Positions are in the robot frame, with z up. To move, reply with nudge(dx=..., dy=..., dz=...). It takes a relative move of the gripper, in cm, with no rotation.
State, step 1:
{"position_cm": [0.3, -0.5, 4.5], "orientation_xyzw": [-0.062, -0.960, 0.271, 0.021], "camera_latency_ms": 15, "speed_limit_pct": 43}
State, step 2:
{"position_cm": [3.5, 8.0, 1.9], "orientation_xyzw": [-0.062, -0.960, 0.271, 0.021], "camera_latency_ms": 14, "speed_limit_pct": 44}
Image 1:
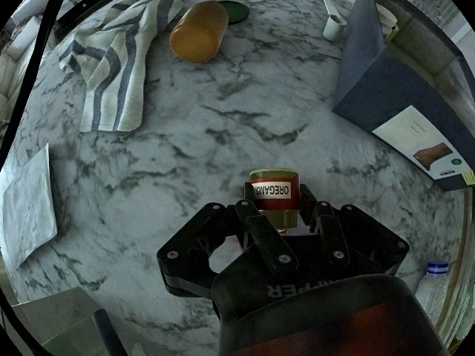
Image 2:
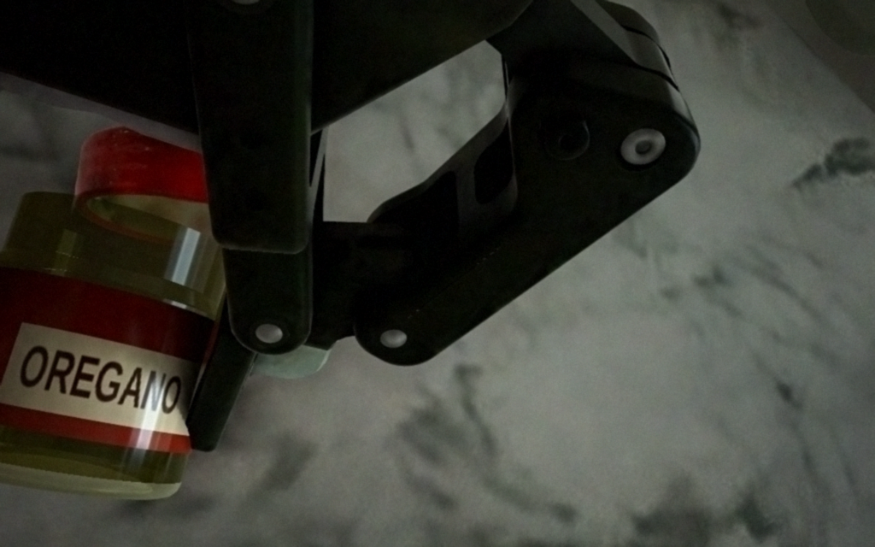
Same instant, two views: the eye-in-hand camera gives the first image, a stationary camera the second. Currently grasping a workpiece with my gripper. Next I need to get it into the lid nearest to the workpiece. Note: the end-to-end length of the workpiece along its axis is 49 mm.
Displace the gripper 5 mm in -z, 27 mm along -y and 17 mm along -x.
nudge(dx=-1.7, dy=-2.7, dz=-0.5)
